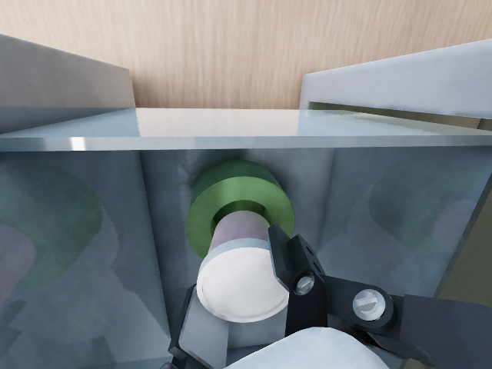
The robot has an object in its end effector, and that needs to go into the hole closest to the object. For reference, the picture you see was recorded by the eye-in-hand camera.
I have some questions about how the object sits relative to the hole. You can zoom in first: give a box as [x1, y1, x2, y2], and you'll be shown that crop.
[160, 160, 300, 300]
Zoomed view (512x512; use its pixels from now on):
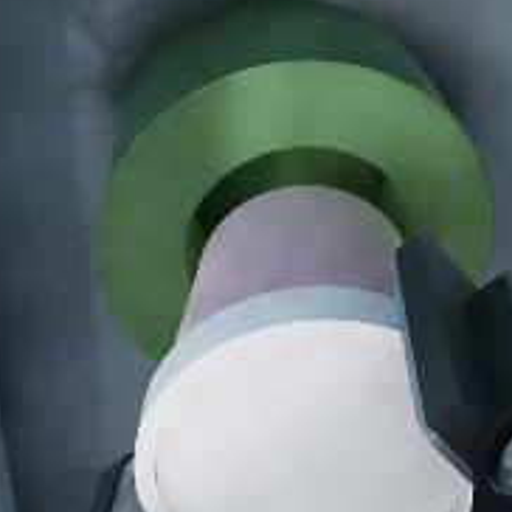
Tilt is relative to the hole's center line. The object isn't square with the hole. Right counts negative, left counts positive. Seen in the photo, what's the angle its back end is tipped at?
4°
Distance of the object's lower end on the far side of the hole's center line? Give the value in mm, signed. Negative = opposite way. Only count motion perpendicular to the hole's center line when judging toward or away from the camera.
2.1
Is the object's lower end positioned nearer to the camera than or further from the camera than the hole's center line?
Further
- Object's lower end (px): (304, 277)
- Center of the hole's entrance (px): (301, 249)
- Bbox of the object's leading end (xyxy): [199, 185, 408, 360]
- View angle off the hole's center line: 34 degrees
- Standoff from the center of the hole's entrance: 7.1 mm
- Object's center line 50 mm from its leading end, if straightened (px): (343, 470)
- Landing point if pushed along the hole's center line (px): (300, 258)
